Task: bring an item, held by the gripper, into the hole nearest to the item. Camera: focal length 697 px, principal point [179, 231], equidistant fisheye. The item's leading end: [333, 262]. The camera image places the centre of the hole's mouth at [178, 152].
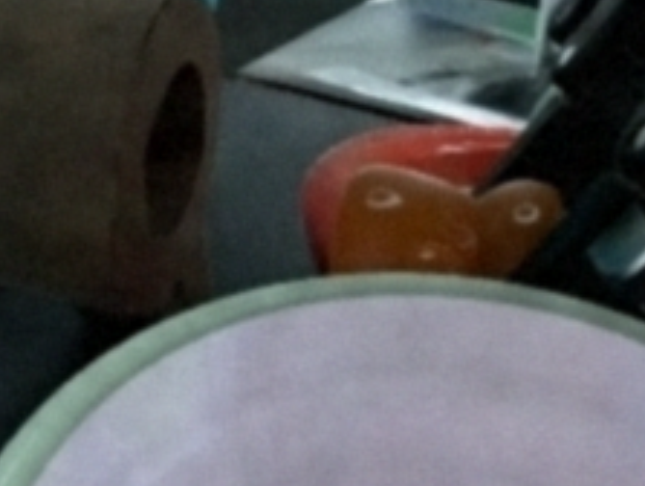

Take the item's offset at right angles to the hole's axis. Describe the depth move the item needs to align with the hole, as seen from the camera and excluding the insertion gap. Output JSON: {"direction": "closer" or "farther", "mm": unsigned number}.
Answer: {"direction": "farther", "mm": 5.7}
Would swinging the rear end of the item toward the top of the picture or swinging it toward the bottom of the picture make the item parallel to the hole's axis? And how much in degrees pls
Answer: Down, 6°
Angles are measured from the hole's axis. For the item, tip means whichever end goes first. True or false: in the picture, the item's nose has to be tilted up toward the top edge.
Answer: True
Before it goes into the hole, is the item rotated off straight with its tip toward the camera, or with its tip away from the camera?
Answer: It's rotated with its tip away from the camera.
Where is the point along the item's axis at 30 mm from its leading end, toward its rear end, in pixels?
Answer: [494, 275]
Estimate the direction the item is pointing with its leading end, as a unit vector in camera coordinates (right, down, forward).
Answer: [-0.94, -0.07, 0.33]
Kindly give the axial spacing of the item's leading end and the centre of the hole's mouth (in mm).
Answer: 34.6 mm
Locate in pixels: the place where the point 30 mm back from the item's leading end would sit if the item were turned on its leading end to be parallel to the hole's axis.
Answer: [490, 291]
